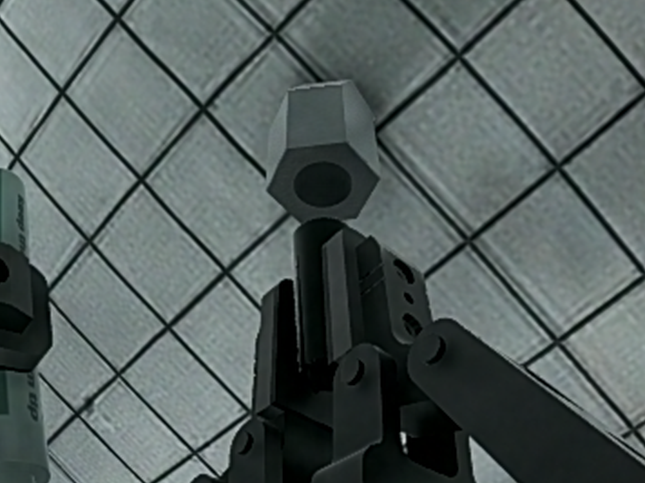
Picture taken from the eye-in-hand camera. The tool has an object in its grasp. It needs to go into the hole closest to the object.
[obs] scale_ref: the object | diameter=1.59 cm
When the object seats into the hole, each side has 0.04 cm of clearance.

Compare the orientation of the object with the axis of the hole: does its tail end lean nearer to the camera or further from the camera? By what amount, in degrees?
further, 0.7°
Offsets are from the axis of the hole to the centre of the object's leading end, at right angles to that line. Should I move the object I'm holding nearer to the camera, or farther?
I should move it farther.
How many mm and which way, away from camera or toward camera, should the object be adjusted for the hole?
2.3 mm away from the camera.
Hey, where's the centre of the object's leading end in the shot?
[323, 239]
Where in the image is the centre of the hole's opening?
[322, 185]
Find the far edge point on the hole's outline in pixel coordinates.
[323, 207]
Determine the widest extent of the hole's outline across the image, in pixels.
59 px
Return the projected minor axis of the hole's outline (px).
46 px
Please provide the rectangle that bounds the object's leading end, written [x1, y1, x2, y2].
[291, 216, 354, 261]
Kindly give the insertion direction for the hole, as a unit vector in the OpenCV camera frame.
[-0.01, -0.69, 0.73]
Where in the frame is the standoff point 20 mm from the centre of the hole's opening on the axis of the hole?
[324, 233]
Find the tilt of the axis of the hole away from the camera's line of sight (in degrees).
38.8°
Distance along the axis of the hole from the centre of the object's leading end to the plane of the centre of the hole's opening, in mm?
24.8 mm
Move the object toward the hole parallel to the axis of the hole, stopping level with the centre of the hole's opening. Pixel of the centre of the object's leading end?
[321, 178]
